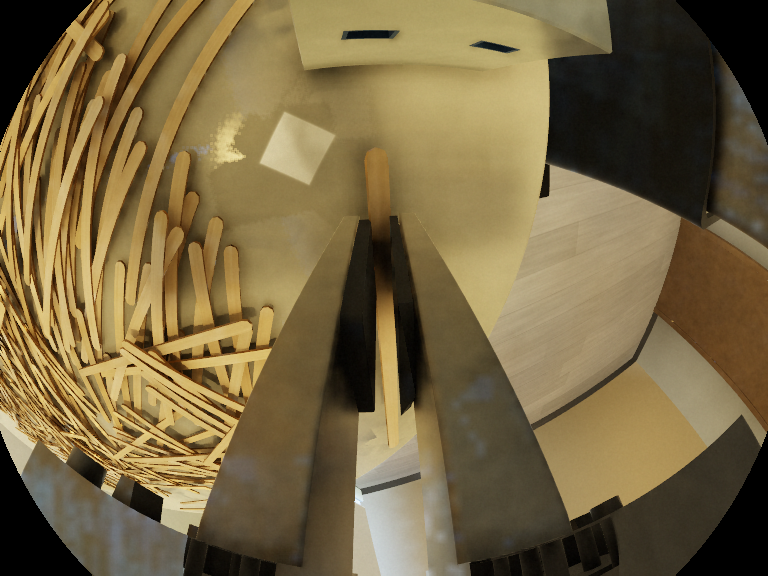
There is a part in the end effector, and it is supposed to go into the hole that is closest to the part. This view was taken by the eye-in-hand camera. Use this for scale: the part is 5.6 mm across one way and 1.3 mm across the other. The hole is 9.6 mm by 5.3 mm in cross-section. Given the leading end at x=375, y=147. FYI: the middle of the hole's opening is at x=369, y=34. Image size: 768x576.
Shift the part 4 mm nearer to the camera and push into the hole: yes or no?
No. Roll the part 15° anticlockwise, as seen from its rear end. Then make that move, and guide it straight in.

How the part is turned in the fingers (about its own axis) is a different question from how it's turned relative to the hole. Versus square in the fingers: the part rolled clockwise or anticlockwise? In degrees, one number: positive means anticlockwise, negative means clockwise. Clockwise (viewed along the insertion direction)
-27

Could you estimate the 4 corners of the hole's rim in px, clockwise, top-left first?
x=348, y=31, x=394, y=31, x=388, y=38, x=346, y=38

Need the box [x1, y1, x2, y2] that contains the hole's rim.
[346, 31, 394, 38]

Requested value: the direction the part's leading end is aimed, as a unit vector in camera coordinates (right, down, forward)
[-0.05, -0.85, -0.53]

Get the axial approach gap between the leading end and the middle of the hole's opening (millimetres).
27

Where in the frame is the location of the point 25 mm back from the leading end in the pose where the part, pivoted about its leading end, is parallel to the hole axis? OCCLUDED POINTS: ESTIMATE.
x=382, y=243

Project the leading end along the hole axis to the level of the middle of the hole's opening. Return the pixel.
x=368, y=39
